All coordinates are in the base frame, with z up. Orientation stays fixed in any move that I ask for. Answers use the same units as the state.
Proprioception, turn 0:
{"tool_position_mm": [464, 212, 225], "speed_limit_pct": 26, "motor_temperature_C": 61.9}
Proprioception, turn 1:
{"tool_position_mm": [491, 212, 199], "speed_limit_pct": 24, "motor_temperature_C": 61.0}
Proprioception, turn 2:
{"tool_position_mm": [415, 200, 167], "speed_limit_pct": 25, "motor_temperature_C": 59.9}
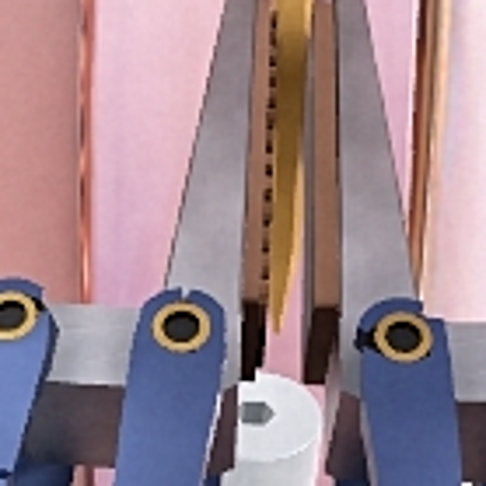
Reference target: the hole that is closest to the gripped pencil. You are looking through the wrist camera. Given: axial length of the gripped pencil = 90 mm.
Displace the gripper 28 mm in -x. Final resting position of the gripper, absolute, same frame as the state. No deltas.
[387, 200, 167]
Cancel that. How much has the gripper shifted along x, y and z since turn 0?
[-49, -12, -58]
